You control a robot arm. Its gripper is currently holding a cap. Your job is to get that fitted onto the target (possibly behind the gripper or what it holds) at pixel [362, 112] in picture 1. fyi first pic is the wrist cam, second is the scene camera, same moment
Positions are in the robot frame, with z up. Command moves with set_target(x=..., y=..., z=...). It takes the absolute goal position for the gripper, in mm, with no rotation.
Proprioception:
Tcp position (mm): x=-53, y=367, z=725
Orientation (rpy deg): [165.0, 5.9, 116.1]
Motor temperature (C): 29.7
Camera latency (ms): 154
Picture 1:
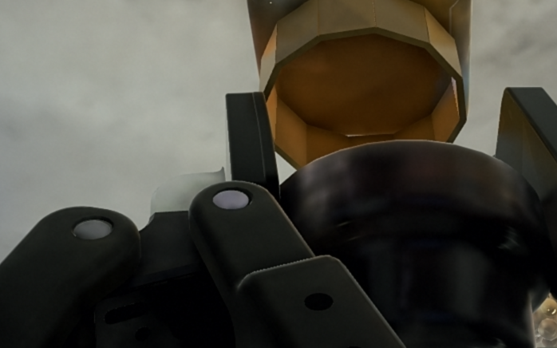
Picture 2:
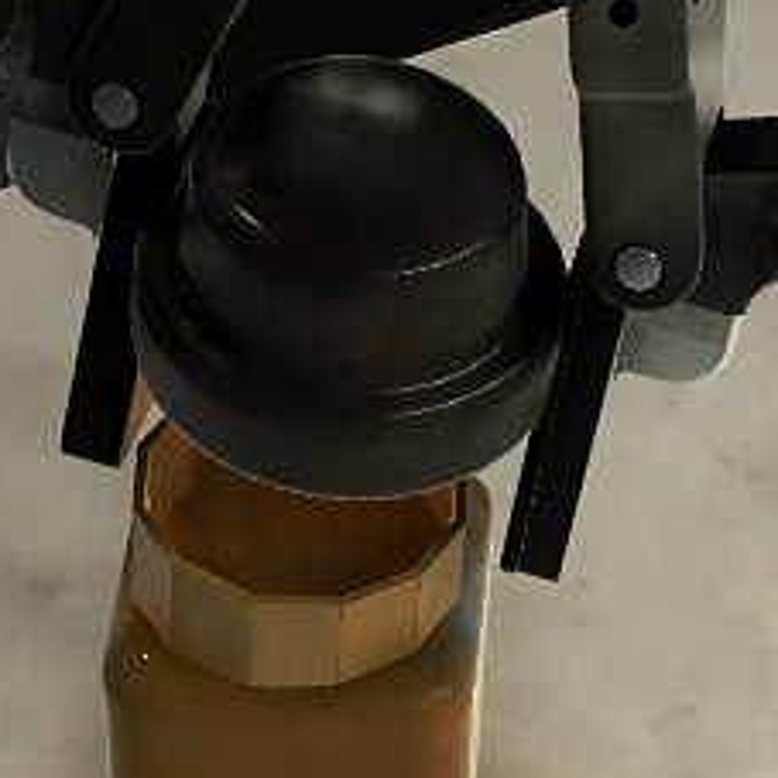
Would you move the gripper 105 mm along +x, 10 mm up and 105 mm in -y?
set_target(x=52, y=262, z=735)
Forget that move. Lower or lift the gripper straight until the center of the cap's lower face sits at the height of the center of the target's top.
set_target(x=-53, y=367, z=701)
